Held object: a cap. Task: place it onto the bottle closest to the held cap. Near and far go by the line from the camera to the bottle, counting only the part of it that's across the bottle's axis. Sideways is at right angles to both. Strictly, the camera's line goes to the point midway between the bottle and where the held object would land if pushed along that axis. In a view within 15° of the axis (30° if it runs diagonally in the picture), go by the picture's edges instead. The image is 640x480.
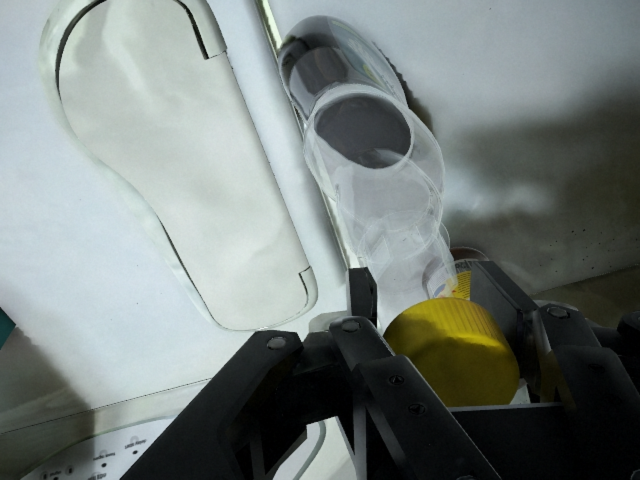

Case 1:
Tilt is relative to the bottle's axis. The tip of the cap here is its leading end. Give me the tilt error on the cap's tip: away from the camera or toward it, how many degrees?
Away from the camera, 8.5°

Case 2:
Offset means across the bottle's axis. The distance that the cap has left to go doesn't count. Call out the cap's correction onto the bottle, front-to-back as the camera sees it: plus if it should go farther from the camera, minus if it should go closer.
-1.6 mm

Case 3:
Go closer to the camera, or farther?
Closer.
